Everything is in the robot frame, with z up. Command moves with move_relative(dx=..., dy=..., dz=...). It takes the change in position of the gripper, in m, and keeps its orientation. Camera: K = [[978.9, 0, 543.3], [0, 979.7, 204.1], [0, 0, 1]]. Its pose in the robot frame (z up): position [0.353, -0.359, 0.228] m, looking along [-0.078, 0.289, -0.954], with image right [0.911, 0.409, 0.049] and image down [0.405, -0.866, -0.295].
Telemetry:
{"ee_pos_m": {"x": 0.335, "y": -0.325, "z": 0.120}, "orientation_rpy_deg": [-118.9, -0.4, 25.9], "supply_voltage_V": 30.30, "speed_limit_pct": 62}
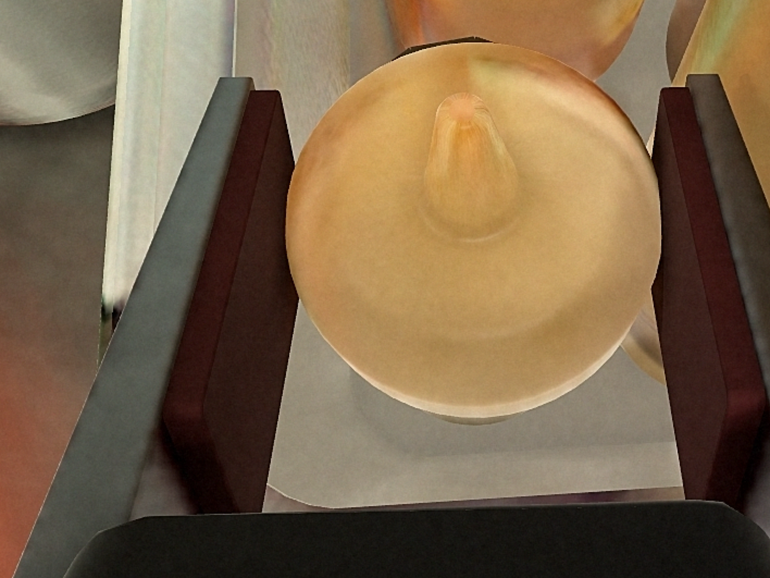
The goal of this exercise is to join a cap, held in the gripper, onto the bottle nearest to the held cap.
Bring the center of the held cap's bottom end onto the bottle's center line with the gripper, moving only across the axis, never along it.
move_relative(dx=-0.009, dy=0.014, dz=0.000)

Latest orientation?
[-118.9, -0.4, 25.9]
